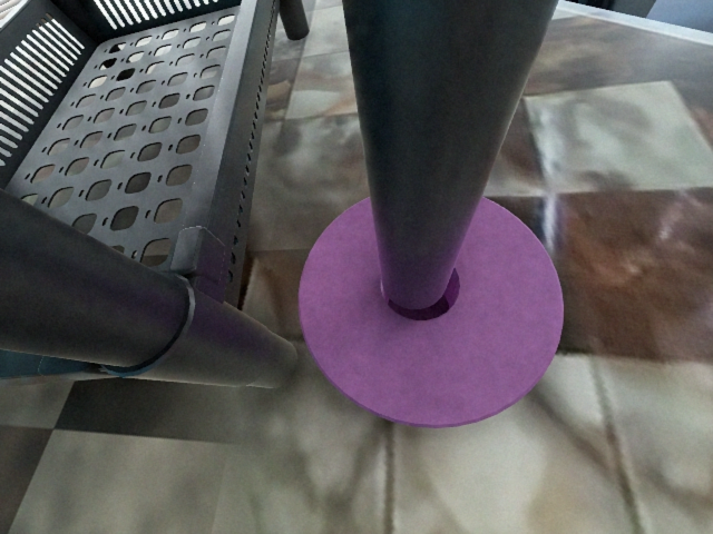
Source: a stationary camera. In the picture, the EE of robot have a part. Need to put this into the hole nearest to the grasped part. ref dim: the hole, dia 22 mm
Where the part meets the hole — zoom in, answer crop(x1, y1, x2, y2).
crop(300, 120, 560, 380)
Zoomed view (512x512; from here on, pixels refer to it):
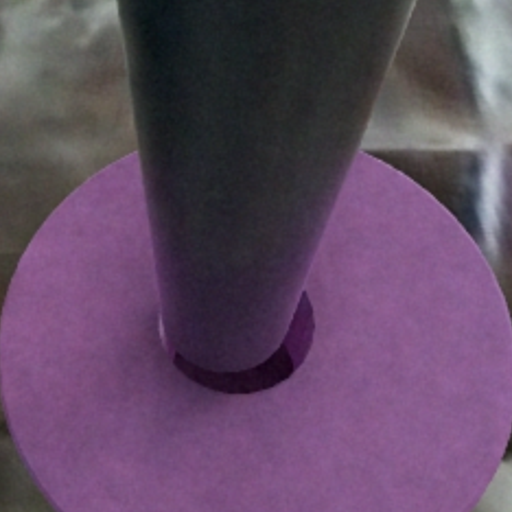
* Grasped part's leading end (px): x=223, y=312
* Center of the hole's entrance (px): x=234, y=319
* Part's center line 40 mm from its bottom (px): x=246, y=104
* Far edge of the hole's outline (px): x=236, y=252
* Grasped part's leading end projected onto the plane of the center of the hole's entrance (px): x=223, y=321
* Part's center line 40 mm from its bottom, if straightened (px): x=225, y=106
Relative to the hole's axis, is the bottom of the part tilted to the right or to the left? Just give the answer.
Left
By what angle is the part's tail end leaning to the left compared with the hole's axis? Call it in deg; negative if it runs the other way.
-2
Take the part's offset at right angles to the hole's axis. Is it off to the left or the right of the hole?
left
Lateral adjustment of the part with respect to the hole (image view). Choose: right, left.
Right
